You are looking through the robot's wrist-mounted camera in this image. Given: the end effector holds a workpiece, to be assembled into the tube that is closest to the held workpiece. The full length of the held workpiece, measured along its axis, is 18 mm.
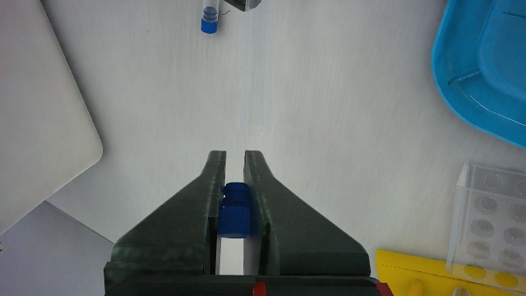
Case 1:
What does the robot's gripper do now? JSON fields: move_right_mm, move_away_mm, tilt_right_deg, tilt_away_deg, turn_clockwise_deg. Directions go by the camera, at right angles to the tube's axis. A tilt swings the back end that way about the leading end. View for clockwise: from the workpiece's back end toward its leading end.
{"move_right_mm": 5.8, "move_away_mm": -2.9, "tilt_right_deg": -2, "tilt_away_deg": -2, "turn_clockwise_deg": 0}
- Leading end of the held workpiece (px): (236,184)
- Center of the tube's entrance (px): (255,130)
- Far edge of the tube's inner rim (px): (255,135)
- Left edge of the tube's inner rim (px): (241,129)
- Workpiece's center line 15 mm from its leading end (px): (236,227)
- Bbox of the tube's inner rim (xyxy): [241, 124, 269, 135]
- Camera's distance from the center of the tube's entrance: 16.3 cm
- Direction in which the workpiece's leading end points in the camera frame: [0.00, -0.94, 0.34]
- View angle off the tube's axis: 66 deg
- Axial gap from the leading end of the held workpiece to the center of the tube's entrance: 20.0 mm
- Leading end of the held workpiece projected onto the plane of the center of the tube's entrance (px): (239,132)
